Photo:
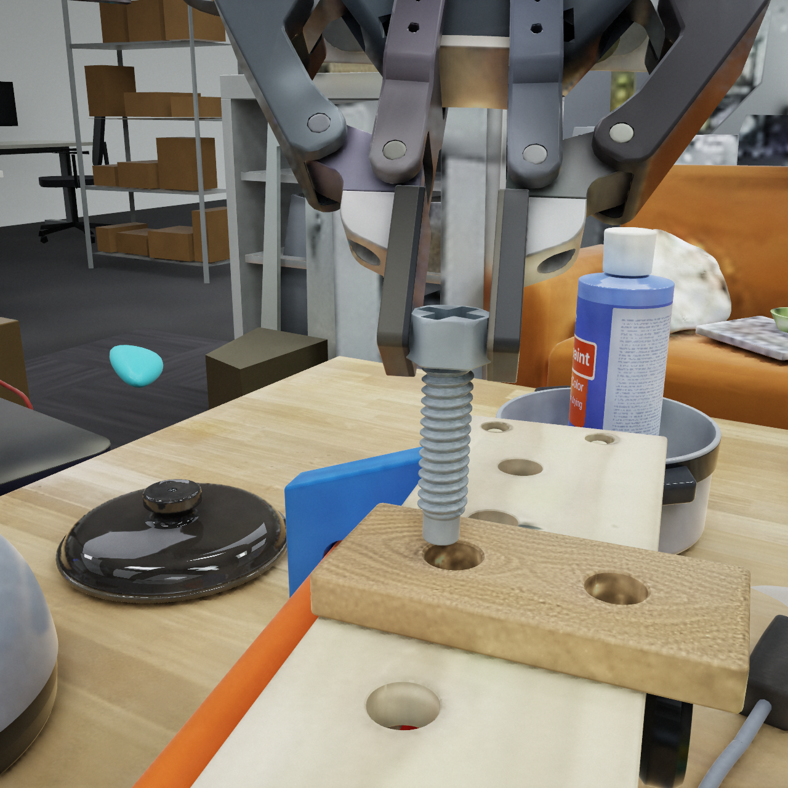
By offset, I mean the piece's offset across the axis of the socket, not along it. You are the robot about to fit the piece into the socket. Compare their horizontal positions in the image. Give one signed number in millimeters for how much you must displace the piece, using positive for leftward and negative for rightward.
-2.9 mm
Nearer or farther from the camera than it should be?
farther
